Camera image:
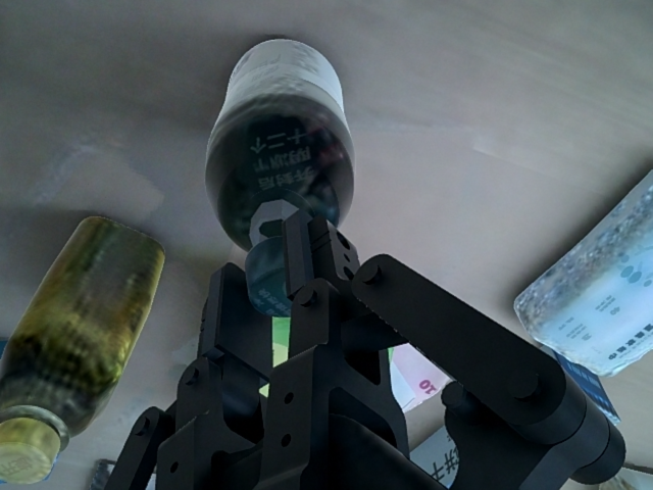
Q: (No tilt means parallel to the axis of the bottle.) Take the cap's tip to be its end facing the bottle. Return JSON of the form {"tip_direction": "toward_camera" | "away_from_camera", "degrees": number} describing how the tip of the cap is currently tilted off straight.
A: {"tip_direction": "toward_camera", "degrees": 8}
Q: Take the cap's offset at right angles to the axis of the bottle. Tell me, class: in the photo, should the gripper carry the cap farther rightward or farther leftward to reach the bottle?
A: It should carry it farther leftward.
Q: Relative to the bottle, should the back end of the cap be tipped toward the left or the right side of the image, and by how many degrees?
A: Toward the left side, 8 degrees
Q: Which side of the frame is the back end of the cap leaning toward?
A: Right
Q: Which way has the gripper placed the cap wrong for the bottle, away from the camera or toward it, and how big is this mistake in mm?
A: Toward the camera, 2.9 mm.
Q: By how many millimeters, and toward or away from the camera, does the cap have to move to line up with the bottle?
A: 2.9 mm away from the camera.
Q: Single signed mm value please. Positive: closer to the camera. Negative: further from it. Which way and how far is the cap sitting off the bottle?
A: 2.9
